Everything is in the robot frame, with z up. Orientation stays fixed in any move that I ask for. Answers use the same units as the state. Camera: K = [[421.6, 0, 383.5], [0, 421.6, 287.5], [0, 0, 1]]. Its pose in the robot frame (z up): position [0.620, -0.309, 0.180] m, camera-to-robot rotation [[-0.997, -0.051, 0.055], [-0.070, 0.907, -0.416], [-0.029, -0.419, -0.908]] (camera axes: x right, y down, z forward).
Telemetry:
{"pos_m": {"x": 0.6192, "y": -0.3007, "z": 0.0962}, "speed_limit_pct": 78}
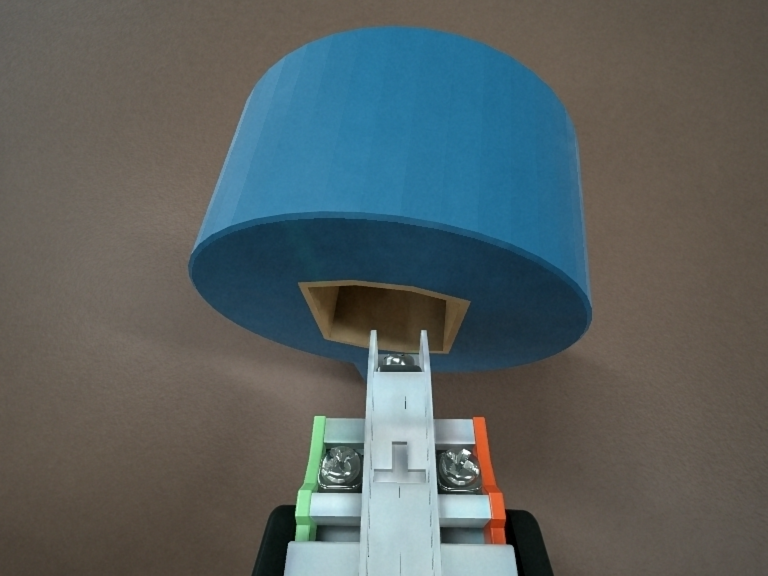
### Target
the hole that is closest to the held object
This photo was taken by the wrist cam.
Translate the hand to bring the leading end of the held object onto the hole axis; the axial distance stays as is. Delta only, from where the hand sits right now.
{"x": 0.0049, "y": -0.0003, "z": -0.0079}
